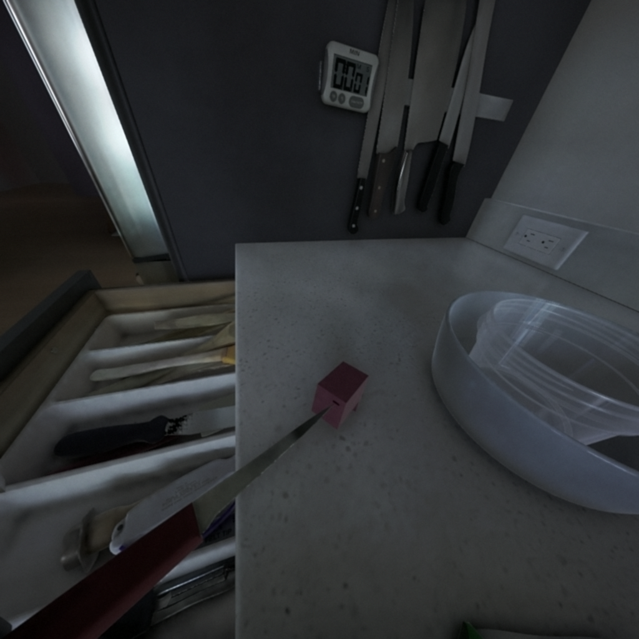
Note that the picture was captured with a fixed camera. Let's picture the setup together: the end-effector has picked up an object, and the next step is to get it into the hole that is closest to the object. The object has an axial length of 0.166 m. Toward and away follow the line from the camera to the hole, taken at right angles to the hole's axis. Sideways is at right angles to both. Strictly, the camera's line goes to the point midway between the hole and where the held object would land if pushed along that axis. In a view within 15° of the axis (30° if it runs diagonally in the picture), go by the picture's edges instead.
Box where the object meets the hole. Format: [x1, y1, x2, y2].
[270, 360, 370, 460]
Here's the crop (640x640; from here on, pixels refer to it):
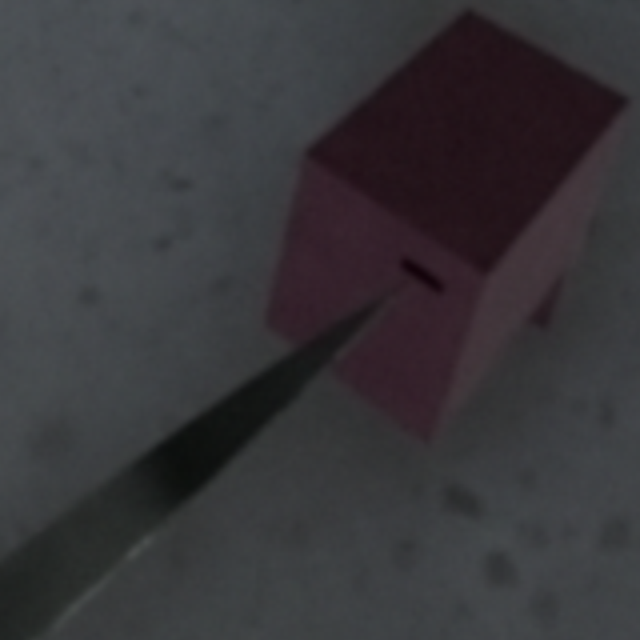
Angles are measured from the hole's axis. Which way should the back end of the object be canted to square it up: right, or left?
It should be canted right.
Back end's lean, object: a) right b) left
b
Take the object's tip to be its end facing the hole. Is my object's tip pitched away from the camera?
No.
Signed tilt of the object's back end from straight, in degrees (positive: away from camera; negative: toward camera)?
+11°
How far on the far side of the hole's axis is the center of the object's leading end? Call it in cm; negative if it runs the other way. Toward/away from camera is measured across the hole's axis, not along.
-0.40
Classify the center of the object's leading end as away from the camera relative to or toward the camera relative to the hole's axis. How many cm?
toward, 0.40 cm
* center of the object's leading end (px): [408, 280]
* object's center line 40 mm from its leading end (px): [53, 566]
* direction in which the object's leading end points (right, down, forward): [0.73, -0.32, 0.61]
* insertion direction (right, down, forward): [0.57, -0.27, 0.78]
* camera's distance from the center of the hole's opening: 14.7 cm
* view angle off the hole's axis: 48°
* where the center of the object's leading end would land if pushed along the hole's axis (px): [436, 249]
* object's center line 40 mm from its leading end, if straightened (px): [125, 598]
